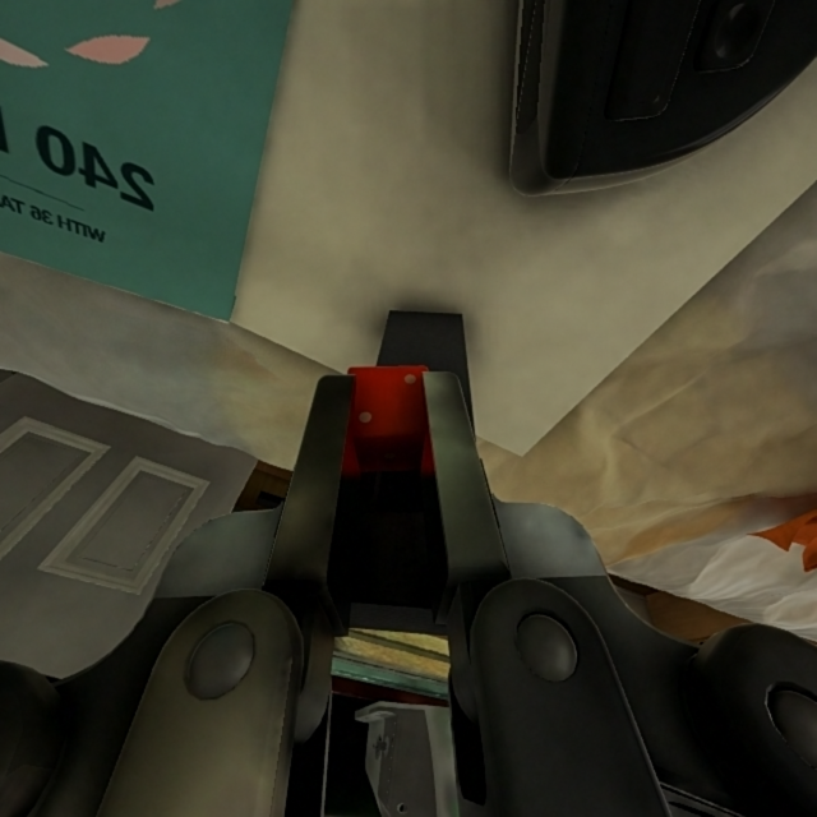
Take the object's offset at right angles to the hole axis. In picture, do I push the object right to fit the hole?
Yes
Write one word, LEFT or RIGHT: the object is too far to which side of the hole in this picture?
LEFT
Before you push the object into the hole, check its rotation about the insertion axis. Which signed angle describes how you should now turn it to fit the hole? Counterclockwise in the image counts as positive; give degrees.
-7.1°
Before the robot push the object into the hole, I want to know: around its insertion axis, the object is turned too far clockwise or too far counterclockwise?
Too far counterclockwise
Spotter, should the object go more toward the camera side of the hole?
Yes
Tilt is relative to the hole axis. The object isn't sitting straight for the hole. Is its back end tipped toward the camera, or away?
Toward
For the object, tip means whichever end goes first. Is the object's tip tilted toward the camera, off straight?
No.
